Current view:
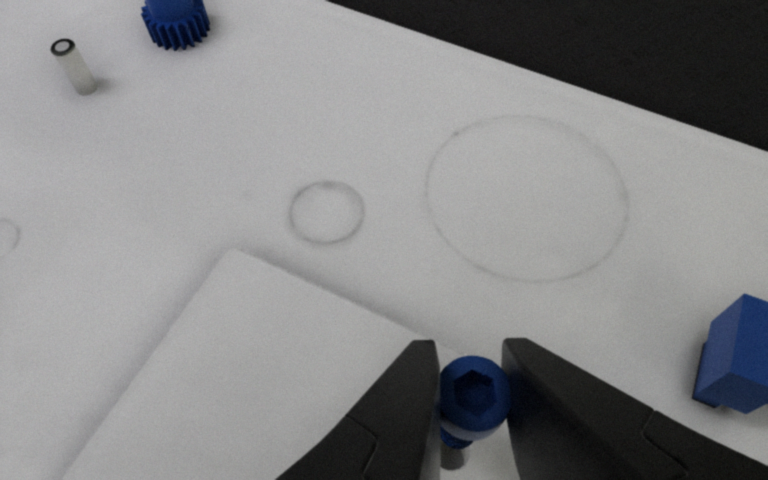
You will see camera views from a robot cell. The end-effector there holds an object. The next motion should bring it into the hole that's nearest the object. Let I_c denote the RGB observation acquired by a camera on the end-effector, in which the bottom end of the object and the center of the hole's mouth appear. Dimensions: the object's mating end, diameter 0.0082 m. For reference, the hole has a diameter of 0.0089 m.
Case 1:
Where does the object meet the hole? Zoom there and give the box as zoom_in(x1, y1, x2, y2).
zoom_in(400, 370, 510, 480)
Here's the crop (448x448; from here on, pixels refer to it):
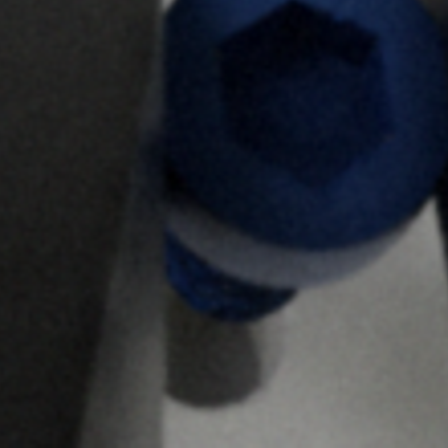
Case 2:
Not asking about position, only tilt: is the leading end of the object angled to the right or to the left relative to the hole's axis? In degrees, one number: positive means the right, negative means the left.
-1
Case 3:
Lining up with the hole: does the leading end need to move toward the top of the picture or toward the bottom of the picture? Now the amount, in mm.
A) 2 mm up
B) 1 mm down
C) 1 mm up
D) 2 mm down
B
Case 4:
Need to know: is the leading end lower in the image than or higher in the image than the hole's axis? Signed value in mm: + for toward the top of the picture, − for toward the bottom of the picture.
1
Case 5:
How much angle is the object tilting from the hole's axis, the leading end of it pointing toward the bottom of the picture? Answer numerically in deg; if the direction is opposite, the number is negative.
-1
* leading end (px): (232, 237)
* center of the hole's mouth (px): (205, 322)
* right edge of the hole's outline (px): (286, 322)
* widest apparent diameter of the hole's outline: 168 px
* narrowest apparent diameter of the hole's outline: 157 px
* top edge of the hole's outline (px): (201, 239)
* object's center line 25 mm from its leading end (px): (295, 107)
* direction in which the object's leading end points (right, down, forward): [0.00, 0.48, 0.87]
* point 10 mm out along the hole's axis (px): (220, 283)
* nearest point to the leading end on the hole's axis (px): (233, 252)
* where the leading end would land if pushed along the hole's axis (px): (204, 309)
